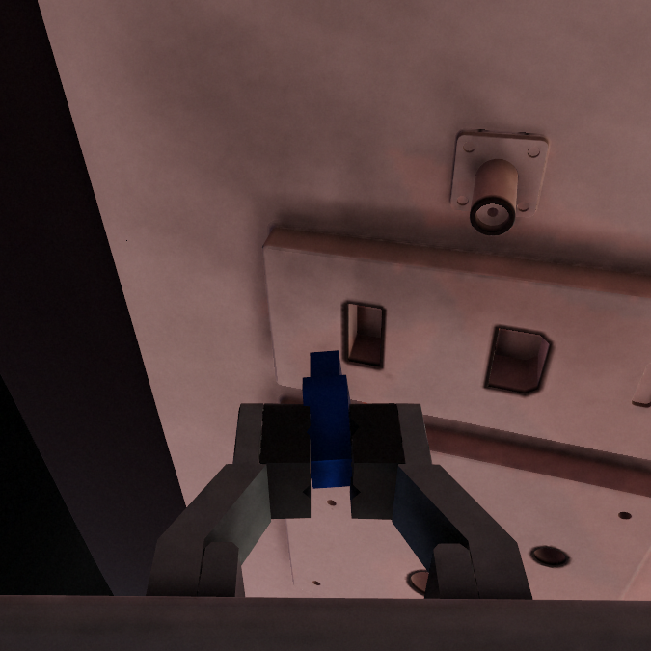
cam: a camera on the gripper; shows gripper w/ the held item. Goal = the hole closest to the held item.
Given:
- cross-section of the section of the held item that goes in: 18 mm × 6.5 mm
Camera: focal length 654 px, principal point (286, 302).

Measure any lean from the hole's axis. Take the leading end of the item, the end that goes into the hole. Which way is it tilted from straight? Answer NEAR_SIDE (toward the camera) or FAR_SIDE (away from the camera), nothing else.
FAR_SIDE

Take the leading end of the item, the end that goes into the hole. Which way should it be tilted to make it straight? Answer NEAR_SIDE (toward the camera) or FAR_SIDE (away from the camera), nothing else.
NEAR_SIDE

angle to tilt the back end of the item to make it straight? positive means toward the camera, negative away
-4°

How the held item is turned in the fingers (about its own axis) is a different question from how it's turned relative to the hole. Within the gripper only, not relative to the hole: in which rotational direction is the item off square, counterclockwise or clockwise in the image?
Counterclockwise

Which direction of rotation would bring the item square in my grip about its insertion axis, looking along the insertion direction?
Clockwise

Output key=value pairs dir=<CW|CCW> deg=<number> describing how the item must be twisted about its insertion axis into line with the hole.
dir=CW deg=6

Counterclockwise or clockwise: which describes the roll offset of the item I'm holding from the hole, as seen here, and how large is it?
Counterclockwise, 6°.

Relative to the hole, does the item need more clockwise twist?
Yes.

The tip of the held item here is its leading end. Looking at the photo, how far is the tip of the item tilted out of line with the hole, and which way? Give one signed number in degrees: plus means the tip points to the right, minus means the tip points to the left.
-16°

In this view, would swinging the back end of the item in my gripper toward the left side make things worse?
No

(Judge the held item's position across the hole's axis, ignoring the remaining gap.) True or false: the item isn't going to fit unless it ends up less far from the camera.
False

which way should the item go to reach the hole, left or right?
right

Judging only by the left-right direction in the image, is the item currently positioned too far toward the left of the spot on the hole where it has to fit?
Yes
